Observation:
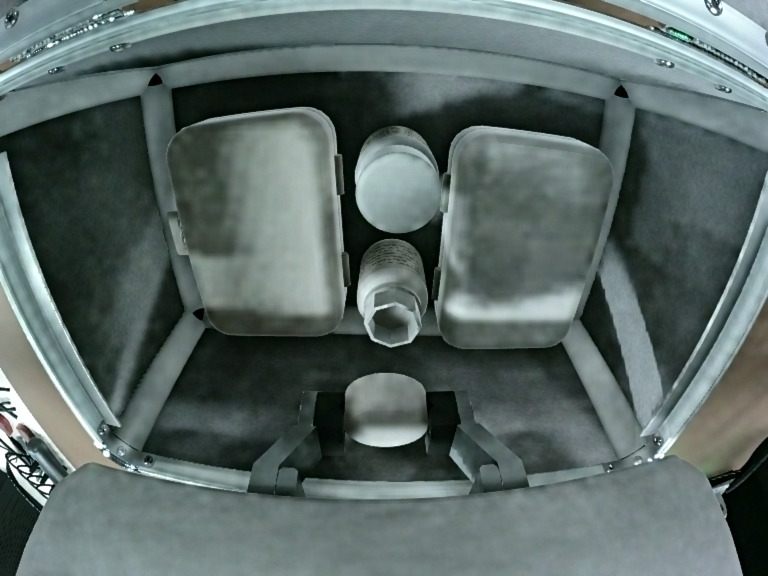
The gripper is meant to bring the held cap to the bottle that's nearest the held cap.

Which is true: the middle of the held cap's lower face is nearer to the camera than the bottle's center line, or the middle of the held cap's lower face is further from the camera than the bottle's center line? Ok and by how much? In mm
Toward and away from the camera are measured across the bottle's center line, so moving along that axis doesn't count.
7.1 mm further

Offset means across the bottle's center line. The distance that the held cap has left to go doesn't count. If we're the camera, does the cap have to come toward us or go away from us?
toward us

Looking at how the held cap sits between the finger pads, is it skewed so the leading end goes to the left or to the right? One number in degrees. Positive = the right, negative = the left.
1

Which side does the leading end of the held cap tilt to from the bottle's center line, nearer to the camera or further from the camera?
Nearer

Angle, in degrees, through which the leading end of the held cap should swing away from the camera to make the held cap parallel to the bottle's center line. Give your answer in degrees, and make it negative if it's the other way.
8

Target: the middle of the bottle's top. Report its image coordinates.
[393, 325]

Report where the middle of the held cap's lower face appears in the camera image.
[385, 396]

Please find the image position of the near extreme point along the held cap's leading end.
[385, 372]

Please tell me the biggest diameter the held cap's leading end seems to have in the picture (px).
80

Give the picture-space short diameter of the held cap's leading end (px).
43

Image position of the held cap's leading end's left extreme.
[345, 396]

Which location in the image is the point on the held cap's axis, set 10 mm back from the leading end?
[385, 419]

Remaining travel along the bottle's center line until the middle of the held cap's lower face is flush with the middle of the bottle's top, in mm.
33.0 mm

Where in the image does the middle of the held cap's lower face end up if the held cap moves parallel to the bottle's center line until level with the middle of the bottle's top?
[385, 338]

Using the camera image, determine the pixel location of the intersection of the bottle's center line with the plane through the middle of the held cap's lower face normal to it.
[394, 382]

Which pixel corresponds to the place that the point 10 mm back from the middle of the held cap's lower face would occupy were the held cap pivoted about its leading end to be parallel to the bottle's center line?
[385, 417]
